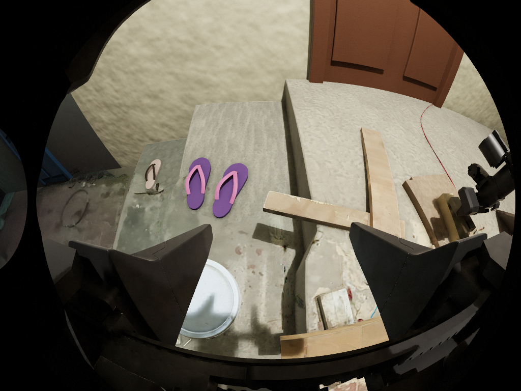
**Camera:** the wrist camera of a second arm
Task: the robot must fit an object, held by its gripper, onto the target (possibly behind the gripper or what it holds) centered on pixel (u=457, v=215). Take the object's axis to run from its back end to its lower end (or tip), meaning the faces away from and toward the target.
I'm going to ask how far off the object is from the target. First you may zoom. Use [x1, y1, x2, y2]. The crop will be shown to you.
[380, 180, 480, 280]
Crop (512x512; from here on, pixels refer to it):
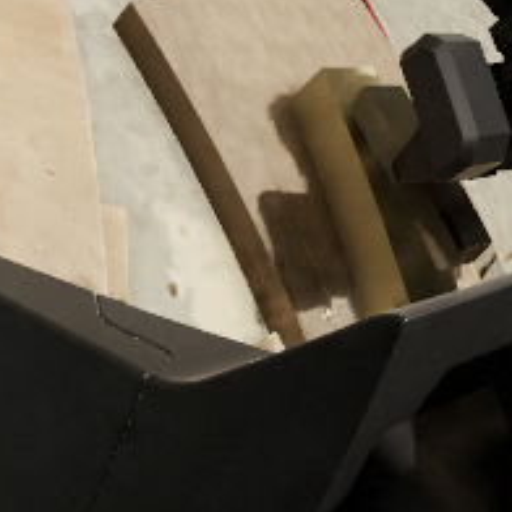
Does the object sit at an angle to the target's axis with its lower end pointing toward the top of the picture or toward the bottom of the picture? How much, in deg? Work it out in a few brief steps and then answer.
Lower end at (412, 183)
10 mm back along its center line: (422, 171)
If it were straight, that would be at (424, 174)
The difference has a component of 3.5 px toward the top of the picture
At about 1.8 px/mm, that's 3.5 / 1.8 = 1.9 mm
Its back end leans asin(1.9 / 10) = 11° that way, so its lower end points toward the bottom of the picture
=> Down, 11 degrees
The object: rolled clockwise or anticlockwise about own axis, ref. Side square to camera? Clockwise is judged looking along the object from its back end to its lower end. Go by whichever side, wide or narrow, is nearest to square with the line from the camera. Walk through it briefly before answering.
Across its lower end, its midline runs from (367, 106) to (456, 267)
Square to the camera, that would run from (351, 112) to (470, 257)
So it's rolled about 21° clockwise
=> Clockwise
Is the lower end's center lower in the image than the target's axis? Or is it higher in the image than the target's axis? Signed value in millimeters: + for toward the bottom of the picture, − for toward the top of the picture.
+6.1
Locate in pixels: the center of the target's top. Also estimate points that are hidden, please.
(396, 182)
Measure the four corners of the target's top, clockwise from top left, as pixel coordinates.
(320, 66), (373, 65), (462, 301), (412, 318)
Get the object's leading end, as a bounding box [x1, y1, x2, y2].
[347, 106, 474, 272]
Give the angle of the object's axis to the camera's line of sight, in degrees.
62 degrees
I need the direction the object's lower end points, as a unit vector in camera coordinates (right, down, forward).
[0.07, 0.70, 0.71]
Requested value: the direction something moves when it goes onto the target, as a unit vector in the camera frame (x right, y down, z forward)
[0.06, 0.54, 0.84]
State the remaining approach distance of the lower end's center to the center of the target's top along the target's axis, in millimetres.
13.6 mm
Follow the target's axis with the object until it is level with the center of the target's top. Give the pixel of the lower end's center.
(396, 195)
